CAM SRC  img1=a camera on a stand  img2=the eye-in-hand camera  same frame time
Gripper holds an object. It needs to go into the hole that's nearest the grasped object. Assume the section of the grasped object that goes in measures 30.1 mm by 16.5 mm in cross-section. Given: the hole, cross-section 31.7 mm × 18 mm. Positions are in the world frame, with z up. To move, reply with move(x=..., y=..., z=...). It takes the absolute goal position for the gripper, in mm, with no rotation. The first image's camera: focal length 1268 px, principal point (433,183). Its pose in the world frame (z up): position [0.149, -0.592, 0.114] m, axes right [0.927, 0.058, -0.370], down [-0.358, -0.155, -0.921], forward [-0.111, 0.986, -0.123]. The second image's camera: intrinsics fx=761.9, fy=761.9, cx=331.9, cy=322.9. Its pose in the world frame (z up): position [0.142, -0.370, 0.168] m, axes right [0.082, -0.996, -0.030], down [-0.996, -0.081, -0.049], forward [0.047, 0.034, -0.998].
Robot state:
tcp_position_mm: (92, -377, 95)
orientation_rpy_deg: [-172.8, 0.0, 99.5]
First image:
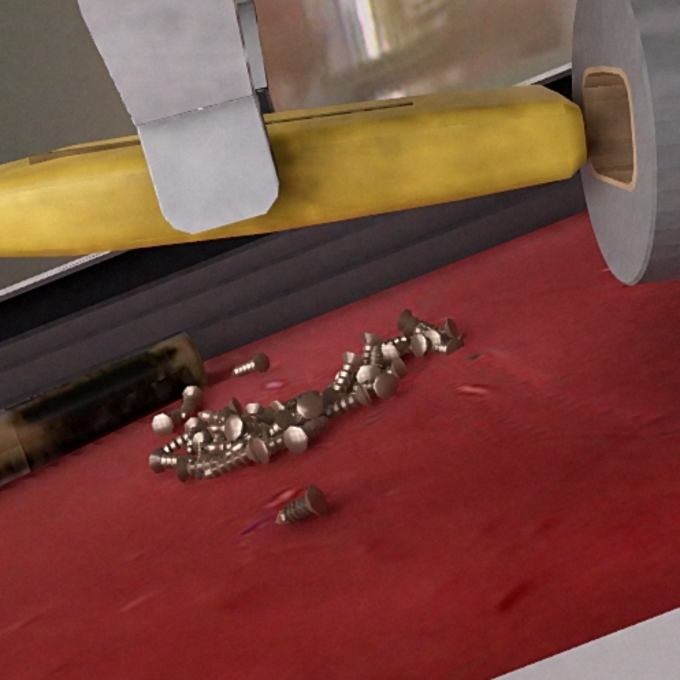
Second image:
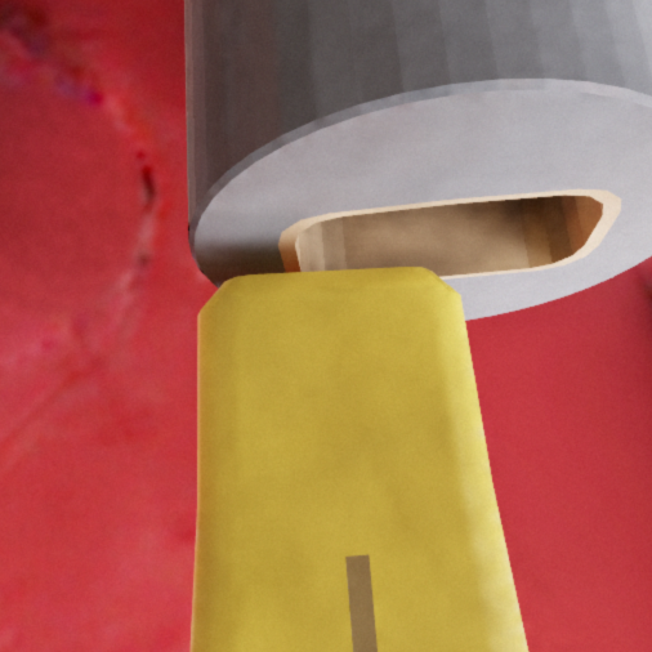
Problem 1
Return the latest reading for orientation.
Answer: [-172.8, 0.0, 99.5]
